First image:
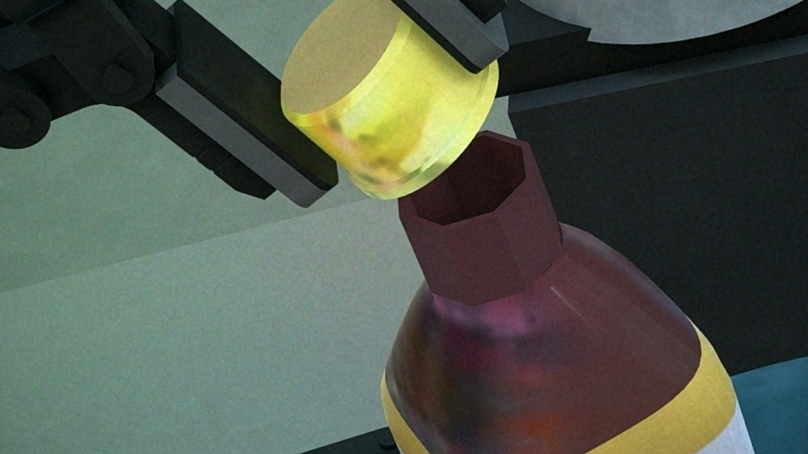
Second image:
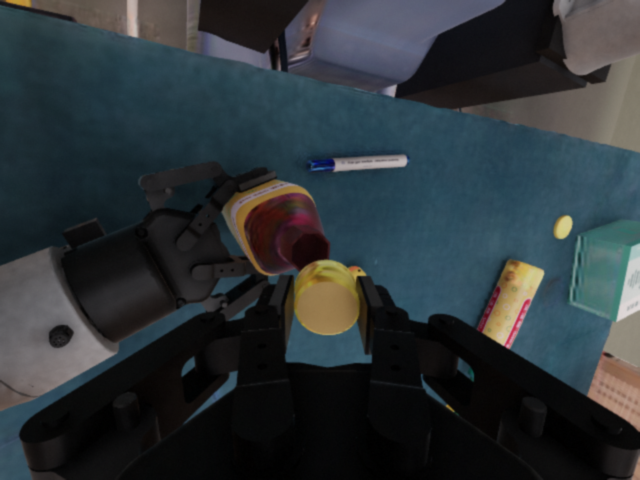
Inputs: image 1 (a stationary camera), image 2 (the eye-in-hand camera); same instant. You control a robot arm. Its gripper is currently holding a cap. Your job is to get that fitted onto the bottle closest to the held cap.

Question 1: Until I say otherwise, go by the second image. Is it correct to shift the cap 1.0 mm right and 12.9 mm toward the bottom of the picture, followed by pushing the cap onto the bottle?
Not yet. That move goes the wrong way. Tilt the cap's back end 23° right, pivoting on its leading end. Move the cap 1.0 mm right and 12.9 mm toward the top of the picture. Then guide it straight on.
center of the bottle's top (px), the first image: [463, 179]
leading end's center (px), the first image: [427, 120]
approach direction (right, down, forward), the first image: [0.31, 0.73, 0.61]
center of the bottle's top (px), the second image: [310, 252]
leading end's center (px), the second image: [325, 287]
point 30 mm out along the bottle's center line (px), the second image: [331, 268]
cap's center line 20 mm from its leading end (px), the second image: [326, 305]
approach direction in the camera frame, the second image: [-0.40, -0.24, 0.89]
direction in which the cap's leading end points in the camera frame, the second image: [0.00, -0.28, 0.96]
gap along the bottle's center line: 24.5 mm
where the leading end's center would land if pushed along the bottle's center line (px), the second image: [308, 272]
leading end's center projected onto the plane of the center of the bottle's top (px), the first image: [468, 223]
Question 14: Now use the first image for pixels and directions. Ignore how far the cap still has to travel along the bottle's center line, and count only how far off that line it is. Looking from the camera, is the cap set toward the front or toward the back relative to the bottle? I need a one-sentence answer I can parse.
It is set toward the front.
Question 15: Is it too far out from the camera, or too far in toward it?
Too far in toward the camera, 12.7 mm.
